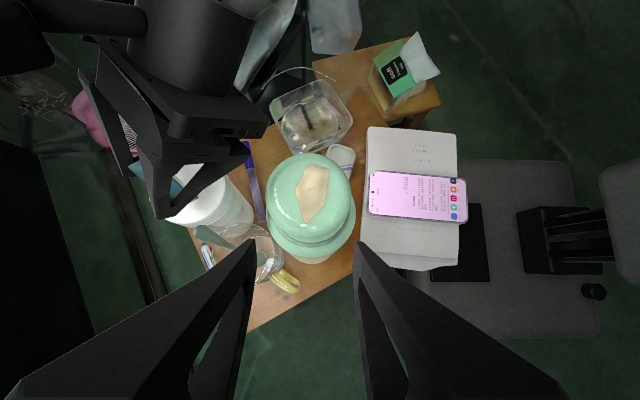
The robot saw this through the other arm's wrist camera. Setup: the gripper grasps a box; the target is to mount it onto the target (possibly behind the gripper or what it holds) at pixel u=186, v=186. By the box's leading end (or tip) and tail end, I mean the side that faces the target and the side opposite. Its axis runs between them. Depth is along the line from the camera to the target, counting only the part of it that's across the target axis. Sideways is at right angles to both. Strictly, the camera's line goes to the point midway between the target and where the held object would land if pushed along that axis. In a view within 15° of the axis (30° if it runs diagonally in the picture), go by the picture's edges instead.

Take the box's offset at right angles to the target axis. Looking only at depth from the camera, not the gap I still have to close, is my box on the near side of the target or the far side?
It's on the near side.
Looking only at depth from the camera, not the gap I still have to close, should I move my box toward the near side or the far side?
Toward the far side.
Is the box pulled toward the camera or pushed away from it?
pulled
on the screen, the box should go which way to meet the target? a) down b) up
b
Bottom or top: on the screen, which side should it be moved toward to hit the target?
top
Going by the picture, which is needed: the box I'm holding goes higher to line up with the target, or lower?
higher
